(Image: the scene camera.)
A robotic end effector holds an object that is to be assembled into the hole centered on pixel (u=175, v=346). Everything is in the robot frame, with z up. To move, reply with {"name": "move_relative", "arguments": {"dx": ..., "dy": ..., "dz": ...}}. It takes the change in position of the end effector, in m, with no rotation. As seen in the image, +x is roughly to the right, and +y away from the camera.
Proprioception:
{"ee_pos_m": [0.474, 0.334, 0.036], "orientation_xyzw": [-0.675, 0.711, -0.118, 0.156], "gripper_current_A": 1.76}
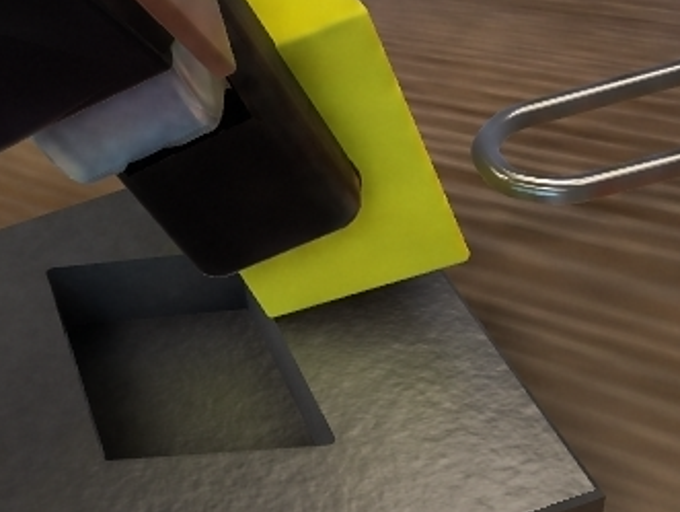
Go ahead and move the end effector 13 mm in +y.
{"name": "move_relative", "arguments": {"dx": 0.000, "dy": 0.013, "dz": 0.000}}
